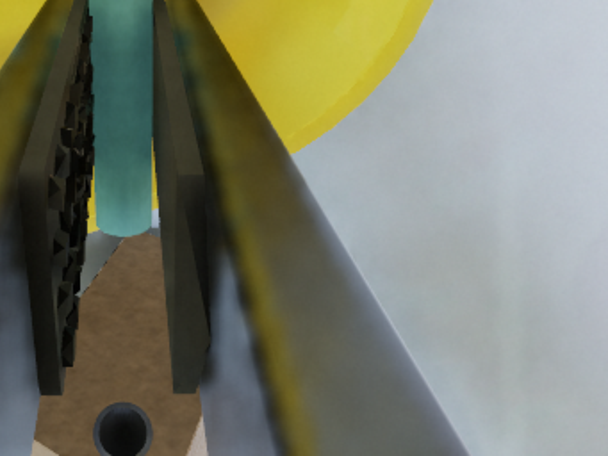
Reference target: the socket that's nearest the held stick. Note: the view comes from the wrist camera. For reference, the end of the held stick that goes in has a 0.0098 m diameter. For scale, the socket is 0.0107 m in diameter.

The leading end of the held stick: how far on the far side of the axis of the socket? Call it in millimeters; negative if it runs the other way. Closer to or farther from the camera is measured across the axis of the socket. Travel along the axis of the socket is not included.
-8.7
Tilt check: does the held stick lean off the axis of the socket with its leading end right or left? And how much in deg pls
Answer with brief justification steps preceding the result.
Leading end at [123, 223]
30 mm back along its center line: [121, 41]
If it were straight, that would be at [122, 55]
The difference has a component of 1.2 px left
At about 6.66 px/mm, that's 1.2 / 6.66 = 0.2 mm
Its rear end leans asin(0.2 / 30) = 0° that way
So: 0°
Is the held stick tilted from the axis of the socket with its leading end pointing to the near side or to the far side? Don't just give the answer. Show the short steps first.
If it were straight, the held stick would be seen about 49° from end-on
It's seen about 64° from end-on
Its rear end leans 64 - 49 = 15° to the far side, so its leading end points to the near side
So: Near side
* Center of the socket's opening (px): [122, 432]
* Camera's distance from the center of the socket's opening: 14.7 cm
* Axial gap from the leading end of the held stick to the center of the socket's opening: 65.1 mm
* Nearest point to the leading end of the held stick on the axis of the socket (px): [120, 189]
